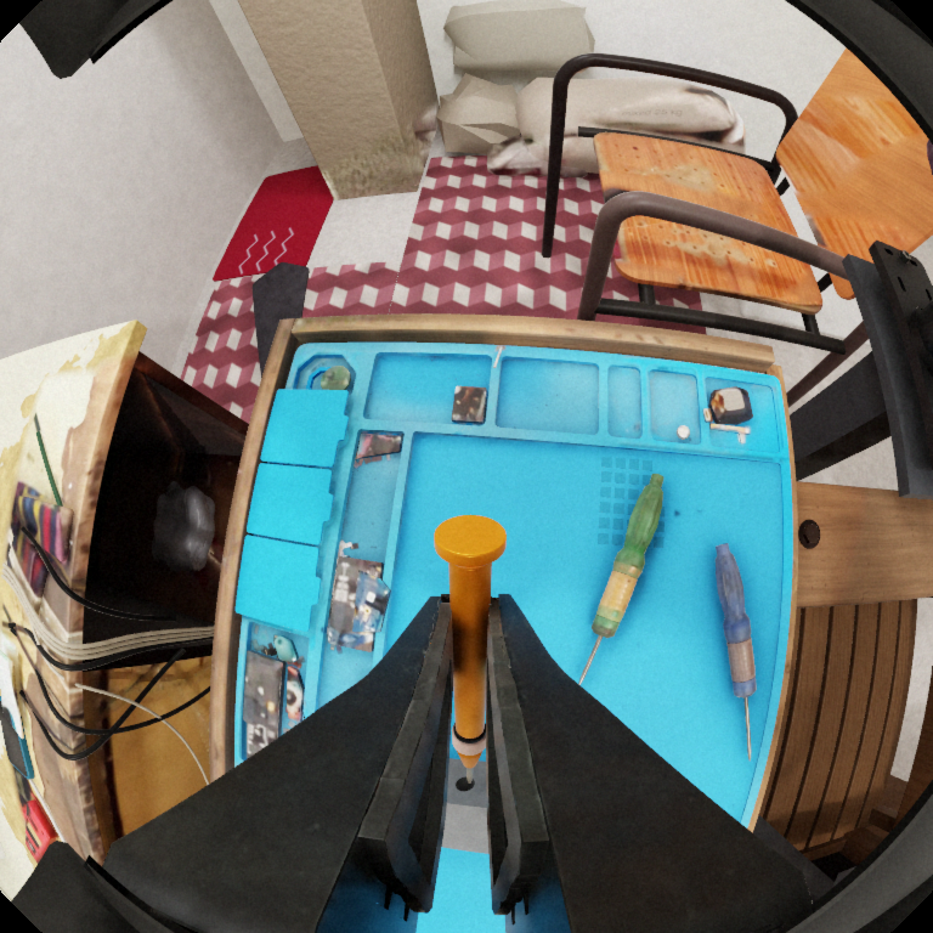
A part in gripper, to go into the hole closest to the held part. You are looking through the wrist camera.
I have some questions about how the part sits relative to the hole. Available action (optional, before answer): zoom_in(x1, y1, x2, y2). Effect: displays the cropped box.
zoom_in(390, 720, 520, 850)
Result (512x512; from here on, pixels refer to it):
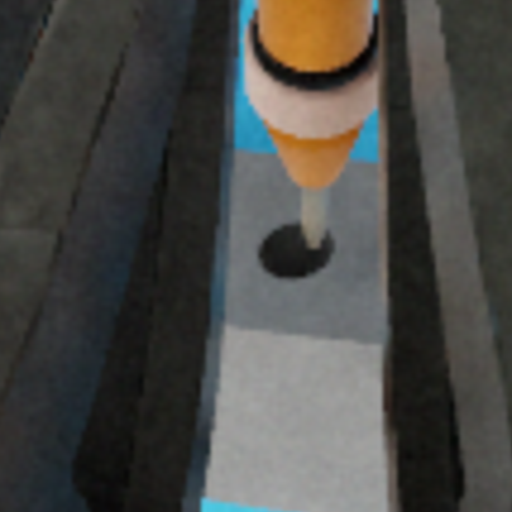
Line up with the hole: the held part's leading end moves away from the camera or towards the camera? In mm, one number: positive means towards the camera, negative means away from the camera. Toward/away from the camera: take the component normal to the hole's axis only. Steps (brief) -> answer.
Leading end at (314, 245), hole at (296, 250)
Gap along the axis ≈ 6.8 mm
Pushed straight in, it lands at (330, 284)
Its miss has a component of 42.8 px towards the camera
Scale that way ≈ 7.82 px/mm
Offset = 42.8 / 7.82 = 5.5 mm
=> -5.5
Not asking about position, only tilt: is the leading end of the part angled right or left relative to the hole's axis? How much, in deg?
8 degrees left
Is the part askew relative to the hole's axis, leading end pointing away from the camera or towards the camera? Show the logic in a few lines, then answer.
Leading end at (314, 245)
30 mm back along its center line: (314, 105)
If it were straight, that would be at (233, 39)
The difference has a component of 75.3 px towards the camera
At about 8.65 px/mm, that's 75.3 / 8.65 = 8.7 mm
Its tail end leans asin(8.7 / 30) = 17° that way, so its leading end points away from the camera
=> Away
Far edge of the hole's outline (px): (285, 224)
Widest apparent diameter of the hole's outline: 76 px
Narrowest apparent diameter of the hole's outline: 55 px
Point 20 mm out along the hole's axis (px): (246, 127)
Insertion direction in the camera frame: [0.22, 0.96, 0.20]
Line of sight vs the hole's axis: 38 degrees
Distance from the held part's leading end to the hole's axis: 5.7 mm
